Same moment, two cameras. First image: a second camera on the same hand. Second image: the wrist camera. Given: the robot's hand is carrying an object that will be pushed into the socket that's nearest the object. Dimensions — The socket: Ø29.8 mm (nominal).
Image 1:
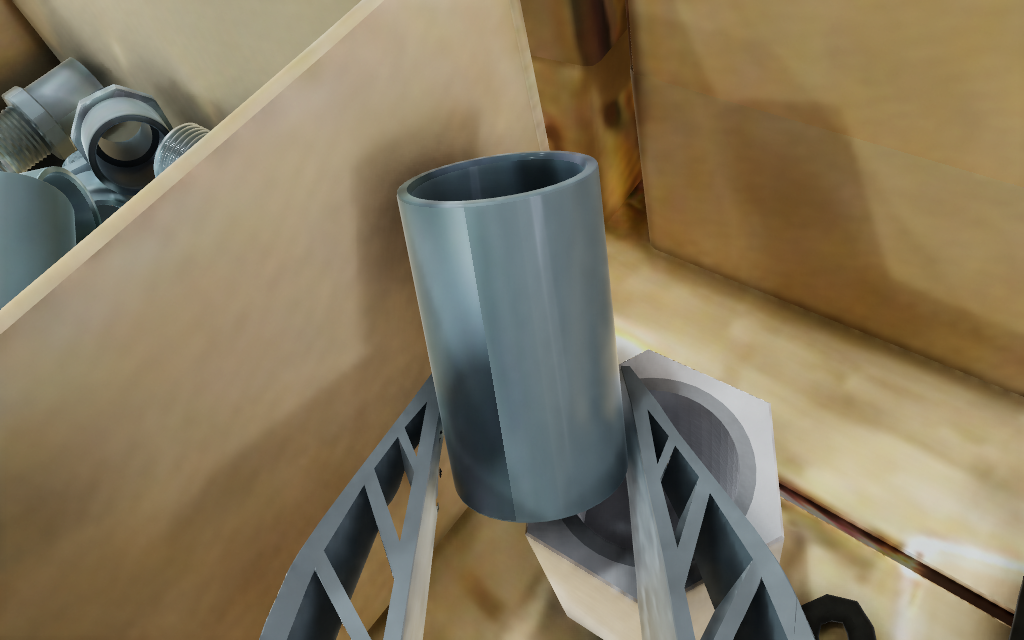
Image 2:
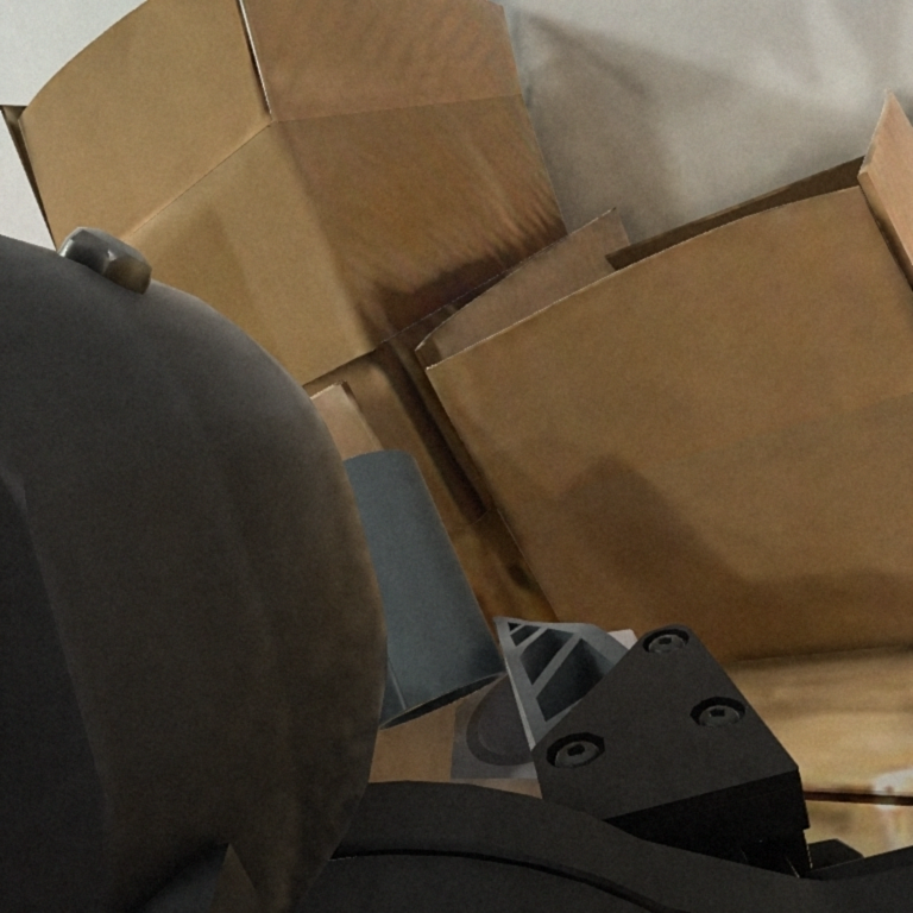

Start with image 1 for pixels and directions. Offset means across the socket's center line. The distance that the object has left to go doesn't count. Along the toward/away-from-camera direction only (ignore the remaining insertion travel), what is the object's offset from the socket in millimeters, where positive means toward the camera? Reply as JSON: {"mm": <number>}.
{"mm": 1.0}
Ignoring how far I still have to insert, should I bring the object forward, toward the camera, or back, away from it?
I should bring it back.
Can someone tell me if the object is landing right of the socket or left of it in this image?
It's landing left of it.
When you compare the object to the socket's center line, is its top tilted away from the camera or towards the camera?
away
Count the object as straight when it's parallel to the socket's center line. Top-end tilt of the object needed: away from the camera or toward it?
The top end needs tilting 31° toward the camera.
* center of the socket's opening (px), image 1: [649, 466]
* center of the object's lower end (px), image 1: [540, 469]
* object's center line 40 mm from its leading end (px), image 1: [505, 231]
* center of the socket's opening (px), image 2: [544, 699]
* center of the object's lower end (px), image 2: [441, 702]
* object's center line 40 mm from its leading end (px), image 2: [367, 517]
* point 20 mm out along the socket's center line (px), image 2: [498, 616]
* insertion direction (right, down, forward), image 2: [0.47, 0.86, 0.19]
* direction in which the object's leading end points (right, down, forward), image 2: [0.39, 0.85, -0.35]
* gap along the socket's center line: 11.6 mm
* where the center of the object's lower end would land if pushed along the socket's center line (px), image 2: [469, 750]
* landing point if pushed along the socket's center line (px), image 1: [552, 497]
